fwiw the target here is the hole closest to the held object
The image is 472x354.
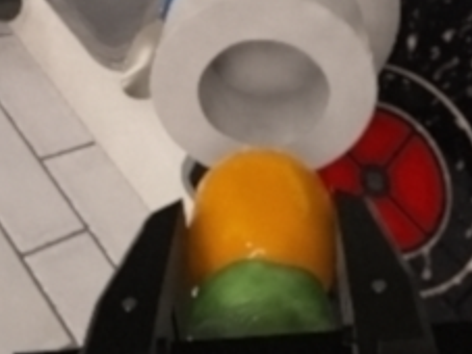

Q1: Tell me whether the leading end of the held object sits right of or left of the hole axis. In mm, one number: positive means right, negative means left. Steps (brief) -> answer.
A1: Leading end at (263, 181), hole at (263, 95)
Gap along the axis ≈ 27.5 mm
Pushed straight in, it lands at (264, 121)
Its miss has a component of 2.2 px right
Scale that way ≈ 3.21 px/mm
Offset = 2.2 / 3.21 = 0.7 mm
Final answer: 0.7
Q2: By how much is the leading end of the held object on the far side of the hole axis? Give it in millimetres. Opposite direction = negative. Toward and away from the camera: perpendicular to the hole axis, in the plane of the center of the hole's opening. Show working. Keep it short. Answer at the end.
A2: Leading end at (263, 181), hole at (263, 95)
Gap along the axis ≈ 27.5 mm
Pushed straight in, it lands at (264, 121)
Its miss has a component of 26.2 px farther from the camera
Scale that way ≈ 2.6 px/mm
Offset = 26.2 / 2.6 = 10.1 mm
Final answer: 10.1
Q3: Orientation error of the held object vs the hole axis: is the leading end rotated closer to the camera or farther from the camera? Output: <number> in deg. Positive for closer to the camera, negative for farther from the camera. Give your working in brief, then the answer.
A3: If it were straight, the held object would be seen about 42° from end-on
It's seen about 50° from end-on
Its back end leans 50 - 42 = 8° farther from the camera, so its leading end points closer to the camera
Final answer: 8
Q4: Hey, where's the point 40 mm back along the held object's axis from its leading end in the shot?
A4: (262, 313)
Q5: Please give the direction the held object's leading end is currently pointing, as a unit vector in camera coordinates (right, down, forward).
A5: [-0.01, -0.67, 0.74]
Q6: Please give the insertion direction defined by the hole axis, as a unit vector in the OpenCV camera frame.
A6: [0.00, -0.56, 0.83]
